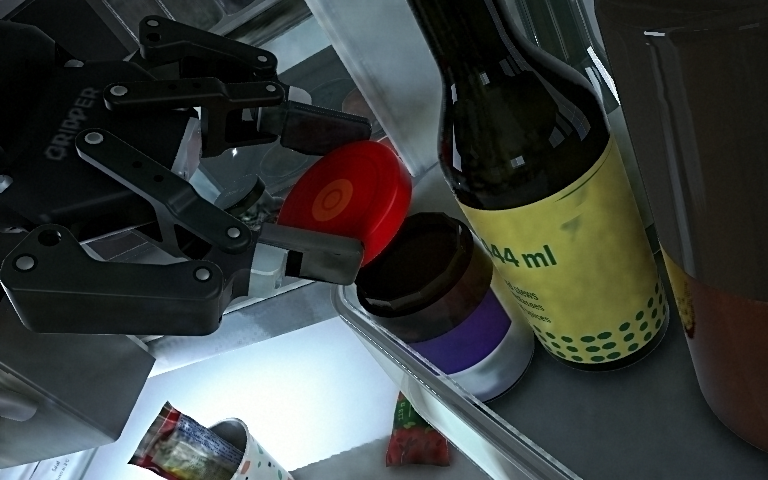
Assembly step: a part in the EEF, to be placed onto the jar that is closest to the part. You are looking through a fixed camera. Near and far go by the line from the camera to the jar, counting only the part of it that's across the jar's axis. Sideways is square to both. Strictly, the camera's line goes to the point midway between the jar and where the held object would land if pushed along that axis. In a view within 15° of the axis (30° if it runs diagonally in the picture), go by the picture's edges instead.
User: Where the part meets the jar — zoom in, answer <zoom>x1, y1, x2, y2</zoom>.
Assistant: <zoom>140, 100, 500, 460</zoom>
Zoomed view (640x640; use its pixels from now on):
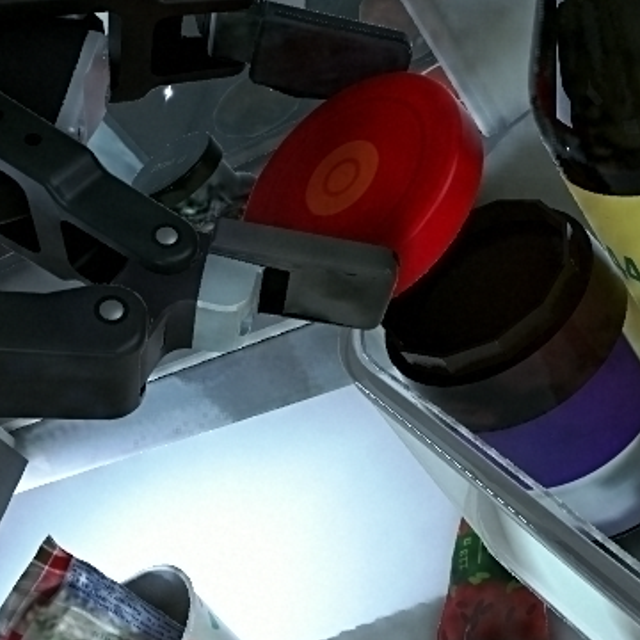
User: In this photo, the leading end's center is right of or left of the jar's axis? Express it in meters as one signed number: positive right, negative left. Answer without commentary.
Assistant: -0.0111
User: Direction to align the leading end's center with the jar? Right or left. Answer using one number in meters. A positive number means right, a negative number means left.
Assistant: 0.0111
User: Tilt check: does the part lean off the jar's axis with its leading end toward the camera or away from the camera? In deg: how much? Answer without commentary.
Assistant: away, 9 degrees
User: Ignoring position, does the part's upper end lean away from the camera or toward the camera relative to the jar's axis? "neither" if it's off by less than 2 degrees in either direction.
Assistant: toward
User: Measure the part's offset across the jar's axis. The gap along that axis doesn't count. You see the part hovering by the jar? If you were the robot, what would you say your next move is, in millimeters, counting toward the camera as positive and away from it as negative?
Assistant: -6.4 mm
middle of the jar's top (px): x=471, y=272
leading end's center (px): x=369, y=203
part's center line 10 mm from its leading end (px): x=343, y=179
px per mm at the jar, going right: 3.7
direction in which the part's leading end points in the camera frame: [0.54, 0.51, 0.67]
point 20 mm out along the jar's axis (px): x=436, y=220
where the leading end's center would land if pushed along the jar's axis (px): x=445, y=308
